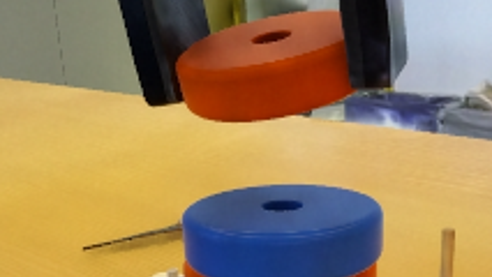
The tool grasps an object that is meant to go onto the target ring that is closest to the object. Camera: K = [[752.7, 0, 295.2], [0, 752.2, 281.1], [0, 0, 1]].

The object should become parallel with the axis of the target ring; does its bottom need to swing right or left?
left
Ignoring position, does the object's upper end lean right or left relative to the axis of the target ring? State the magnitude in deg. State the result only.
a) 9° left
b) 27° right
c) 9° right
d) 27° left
a
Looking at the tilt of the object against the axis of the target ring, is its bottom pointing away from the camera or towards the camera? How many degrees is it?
away, 11°
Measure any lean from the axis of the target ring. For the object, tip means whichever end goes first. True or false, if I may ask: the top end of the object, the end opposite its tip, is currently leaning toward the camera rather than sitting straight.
True
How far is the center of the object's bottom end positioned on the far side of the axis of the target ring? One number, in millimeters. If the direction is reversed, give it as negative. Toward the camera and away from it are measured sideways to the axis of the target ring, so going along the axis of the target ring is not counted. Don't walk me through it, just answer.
13.4
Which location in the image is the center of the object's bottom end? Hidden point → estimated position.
[281, 88]
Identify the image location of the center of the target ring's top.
[281, 205]
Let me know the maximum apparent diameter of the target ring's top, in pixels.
198 px
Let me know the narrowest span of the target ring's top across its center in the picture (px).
51 px
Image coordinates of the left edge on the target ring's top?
[181, 208]
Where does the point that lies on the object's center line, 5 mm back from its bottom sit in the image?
[276, 62]
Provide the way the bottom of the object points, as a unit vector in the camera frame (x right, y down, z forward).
[0.19, 0.84, 0.52]
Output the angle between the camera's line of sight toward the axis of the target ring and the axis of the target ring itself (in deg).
75°
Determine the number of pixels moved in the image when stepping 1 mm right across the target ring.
5.4
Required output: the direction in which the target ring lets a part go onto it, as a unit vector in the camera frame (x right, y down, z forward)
[0.03, 0.94, 0.35]
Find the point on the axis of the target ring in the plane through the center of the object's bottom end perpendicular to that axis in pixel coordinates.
[277, 96]
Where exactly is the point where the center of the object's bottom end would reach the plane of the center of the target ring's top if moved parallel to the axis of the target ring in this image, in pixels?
[285, 188]
